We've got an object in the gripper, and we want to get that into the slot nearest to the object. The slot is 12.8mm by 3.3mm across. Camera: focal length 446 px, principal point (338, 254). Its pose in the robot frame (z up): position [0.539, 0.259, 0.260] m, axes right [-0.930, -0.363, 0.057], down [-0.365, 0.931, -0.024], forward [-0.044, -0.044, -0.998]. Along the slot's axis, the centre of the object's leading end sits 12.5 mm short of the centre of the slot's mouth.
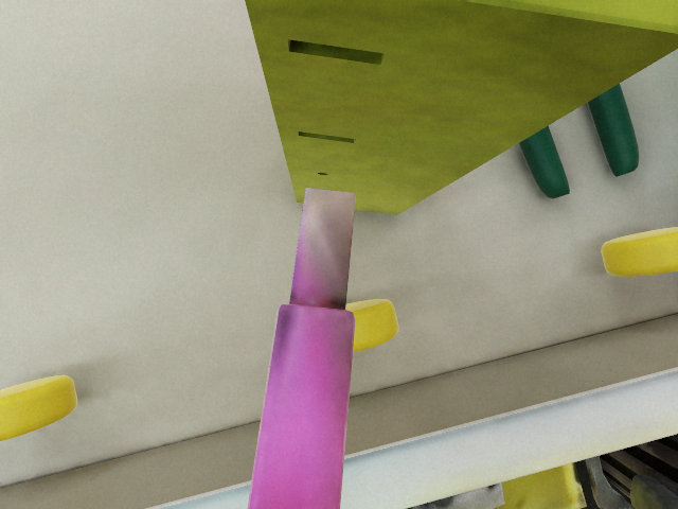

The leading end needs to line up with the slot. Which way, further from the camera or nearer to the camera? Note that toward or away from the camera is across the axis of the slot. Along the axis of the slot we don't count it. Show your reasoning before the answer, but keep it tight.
Leading end at (330, 191), slot at (326, 137)
Gap along the axis ≈ 12.5 mm
Pushed straight in, it lands at (337, 135)
Its miss has a component of 3.8 px nearer to the camera
Scale that way ≈ 1.32 px/mm
Offset = 3.8 / 1.32 = 2.9 mm
Answer: further
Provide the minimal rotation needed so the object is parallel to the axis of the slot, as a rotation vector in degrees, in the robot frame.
[-20, -5, 0]
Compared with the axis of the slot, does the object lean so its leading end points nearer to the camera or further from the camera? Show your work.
If it were straight, the object would be seen about 80° from end-on
It's seen about 60° from end-on
Its tail end leans 80 - 60 = 20° nearer to the camera, so its leading end points further from the camera
Answer: further
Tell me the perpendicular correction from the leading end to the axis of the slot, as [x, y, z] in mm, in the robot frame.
[2.2, 0.6, -2.9]
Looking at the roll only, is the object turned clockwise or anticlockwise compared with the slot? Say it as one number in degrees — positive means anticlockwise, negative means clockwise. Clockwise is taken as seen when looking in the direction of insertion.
+2
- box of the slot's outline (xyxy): [297, 131, 355, 143]
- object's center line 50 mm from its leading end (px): (302, 439)
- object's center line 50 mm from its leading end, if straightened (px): (303, 422)
